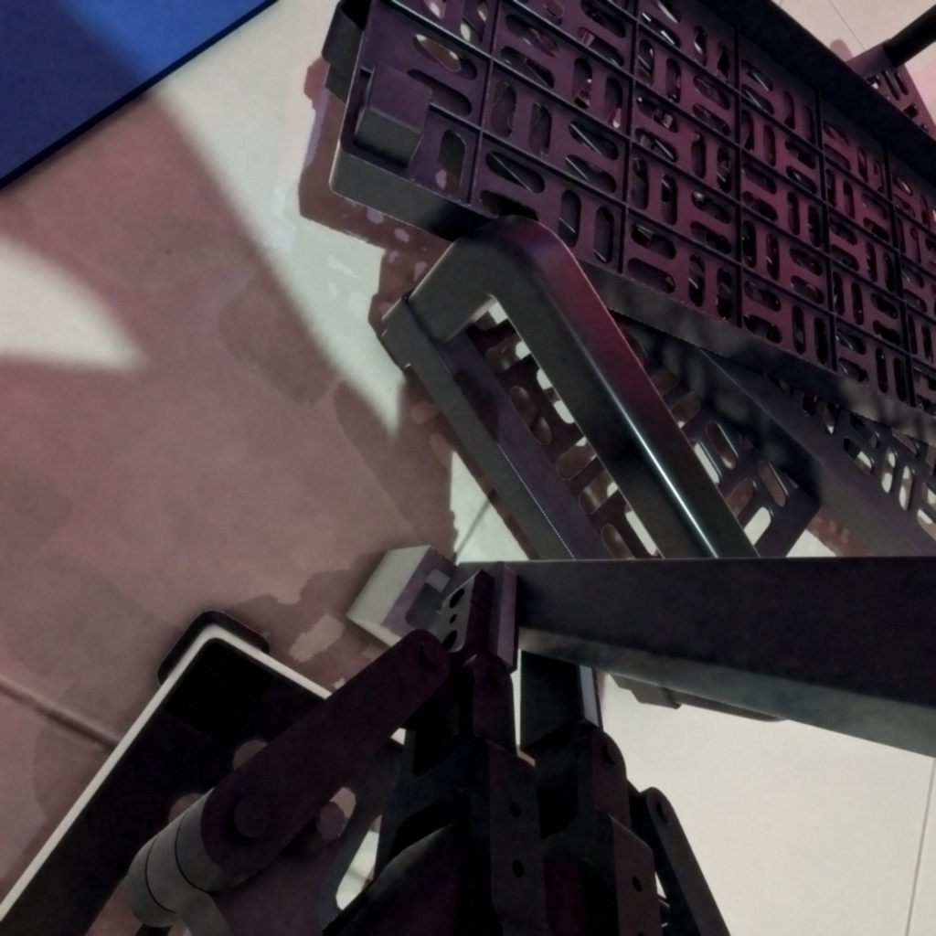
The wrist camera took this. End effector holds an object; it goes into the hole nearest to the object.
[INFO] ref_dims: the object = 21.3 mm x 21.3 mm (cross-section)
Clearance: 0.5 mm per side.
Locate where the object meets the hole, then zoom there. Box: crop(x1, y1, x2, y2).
crop(350, 480, 610, 740)
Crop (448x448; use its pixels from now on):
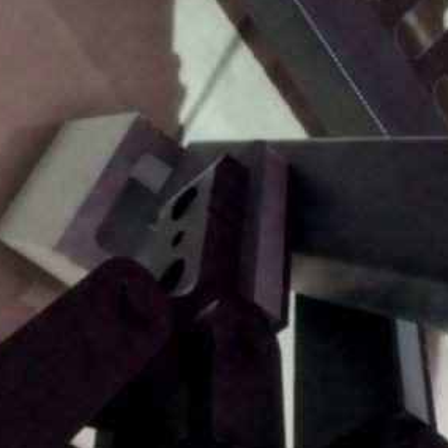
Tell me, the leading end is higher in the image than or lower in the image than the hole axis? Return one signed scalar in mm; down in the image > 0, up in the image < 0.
-5
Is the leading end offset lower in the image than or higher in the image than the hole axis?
Higher
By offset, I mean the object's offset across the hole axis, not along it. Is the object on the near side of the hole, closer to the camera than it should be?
No
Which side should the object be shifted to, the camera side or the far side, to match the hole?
The camera side, 9 mm.
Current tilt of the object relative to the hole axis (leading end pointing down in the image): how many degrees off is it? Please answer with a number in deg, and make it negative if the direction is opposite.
-1
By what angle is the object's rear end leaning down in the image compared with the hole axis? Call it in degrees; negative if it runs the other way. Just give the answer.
1
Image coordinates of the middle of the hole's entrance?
(158, 222)
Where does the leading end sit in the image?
(203, 205)
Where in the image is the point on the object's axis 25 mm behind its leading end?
(259, 212)
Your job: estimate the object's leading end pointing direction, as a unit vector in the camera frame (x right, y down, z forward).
[-0.43, 0.15, 0.89]
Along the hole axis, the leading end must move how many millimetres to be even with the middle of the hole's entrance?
2 mm
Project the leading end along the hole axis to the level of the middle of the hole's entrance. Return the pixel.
(199, 204)
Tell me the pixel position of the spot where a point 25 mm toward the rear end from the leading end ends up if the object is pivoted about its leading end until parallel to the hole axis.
(260, 209)
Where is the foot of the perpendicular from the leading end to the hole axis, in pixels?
(163, 223)
